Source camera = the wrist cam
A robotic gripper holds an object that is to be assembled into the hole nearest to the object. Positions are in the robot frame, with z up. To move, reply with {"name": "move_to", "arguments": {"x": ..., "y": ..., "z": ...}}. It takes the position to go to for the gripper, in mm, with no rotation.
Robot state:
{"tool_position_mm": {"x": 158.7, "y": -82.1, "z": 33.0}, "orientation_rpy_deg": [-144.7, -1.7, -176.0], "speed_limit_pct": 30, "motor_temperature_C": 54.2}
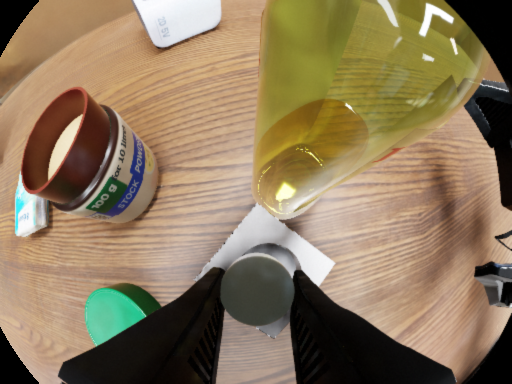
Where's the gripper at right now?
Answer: {"x": 158.7, "y": -82.1, "z": 33.0}
